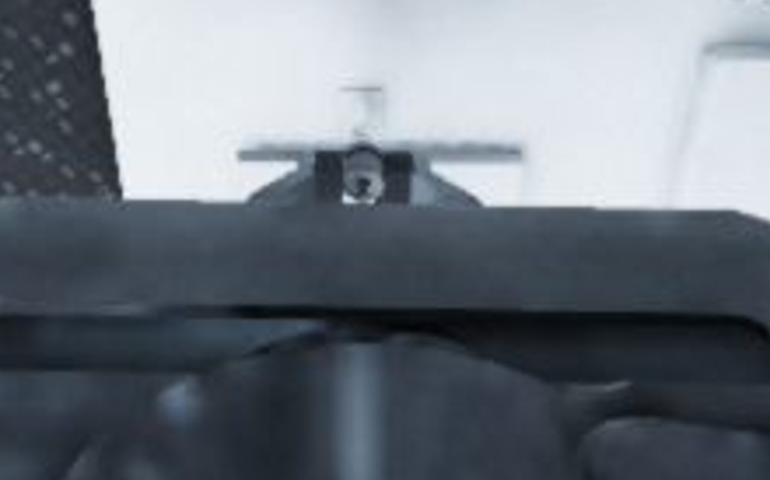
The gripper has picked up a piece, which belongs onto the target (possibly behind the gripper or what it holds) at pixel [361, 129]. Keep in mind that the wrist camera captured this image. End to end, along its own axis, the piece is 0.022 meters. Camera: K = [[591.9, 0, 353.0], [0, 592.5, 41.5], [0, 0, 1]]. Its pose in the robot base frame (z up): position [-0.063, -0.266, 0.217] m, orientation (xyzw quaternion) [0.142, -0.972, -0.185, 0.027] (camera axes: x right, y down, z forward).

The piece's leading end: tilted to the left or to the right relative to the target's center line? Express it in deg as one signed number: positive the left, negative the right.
-1
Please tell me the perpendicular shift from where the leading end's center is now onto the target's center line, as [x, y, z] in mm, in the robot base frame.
[0.3, 0.0, 0.0]
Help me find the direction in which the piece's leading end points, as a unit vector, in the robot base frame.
[0.00, -0.07, -1.00]
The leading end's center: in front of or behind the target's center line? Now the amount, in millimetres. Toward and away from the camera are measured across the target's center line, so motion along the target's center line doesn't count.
0 mm
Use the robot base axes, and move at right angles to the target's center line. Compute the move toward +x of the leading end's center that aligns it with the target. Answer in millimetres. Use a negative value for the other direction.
0
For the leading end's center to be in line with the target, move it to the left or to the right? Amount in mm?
0 mm
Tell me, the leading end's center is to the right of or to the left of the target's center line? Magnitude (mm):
0 mm
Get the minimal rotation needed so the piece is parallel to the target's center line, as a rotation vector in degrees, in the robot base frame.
[4, 0, 0]
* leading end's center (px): (363, 158)
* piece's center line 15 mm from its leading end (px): (363, 186)
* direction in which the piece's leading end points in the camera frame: [0.02, -0.43, 0.90]
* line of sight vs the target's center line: 30 deg
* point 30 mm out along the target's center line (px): (362, 176)
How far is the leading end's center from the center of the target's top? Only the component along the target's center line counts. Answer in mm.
Hard to tell at this size: about 9 to 32 mm. A closer look would settle it.
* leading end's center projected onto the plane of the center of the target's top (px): (362, 129)
